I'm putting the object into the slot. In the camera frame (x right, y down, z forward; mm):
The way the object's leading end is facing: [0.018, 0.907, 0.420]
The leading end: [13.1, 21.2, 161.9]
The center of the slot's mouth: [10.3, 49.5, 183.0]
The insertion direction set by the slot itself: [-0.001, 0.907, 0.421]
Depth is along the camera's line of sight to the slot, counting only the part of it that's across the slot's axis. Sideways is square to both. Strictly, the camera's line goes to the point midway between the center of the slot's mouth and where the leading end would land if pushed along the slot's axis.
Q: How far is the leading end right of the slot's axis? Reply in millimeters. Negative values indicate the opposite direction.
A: 3
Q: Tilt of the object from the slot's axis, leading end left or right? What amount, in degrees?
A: right, 1.1°
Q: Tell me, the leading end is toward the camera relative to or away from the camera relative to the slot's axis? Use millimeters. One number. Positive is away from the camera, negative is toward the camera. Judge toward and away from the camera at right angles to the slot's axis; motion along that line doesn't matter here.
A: -7
